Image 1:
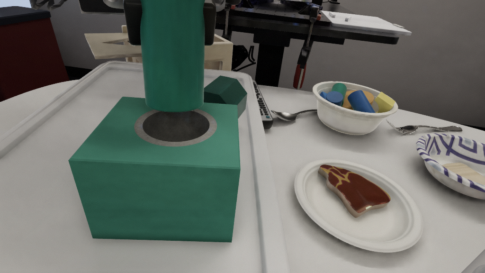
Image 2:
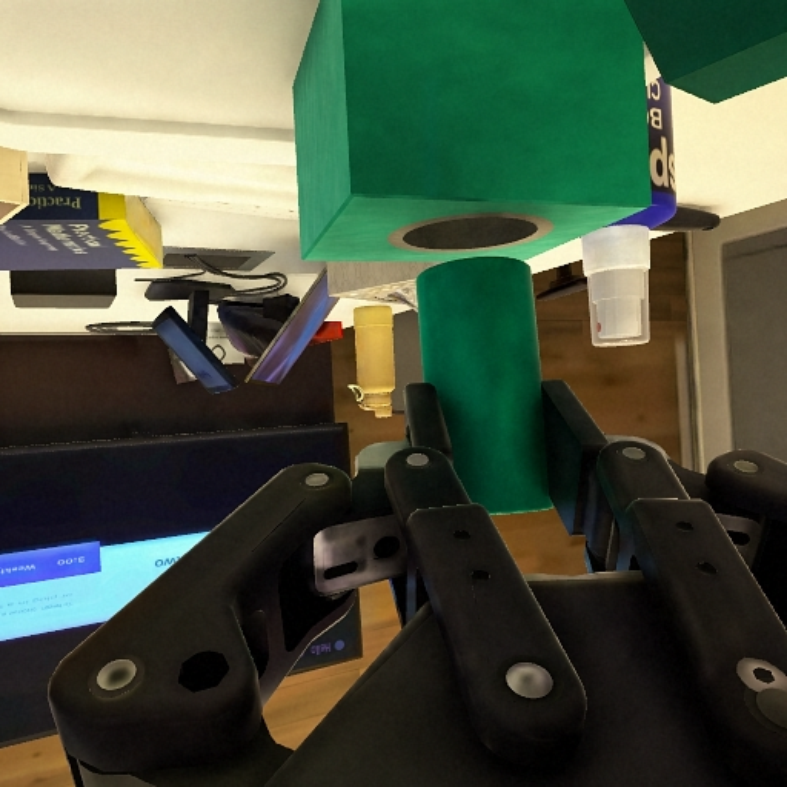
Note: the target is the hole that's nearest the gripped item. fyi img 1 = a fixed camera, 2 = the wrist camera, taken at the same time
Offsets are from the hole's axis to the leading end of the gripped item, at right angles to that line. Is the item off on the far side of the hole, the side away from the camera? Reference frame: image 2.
No

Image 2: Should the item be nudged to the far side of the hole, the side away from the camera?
Yes

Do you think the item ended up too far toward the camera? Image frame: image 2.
Yes

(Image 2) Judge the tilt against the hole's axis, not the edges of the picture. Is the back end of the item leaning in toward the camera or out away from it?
toward

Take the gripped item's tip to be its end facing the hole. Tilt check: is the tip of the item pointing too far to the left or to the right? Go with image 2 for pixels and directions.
left
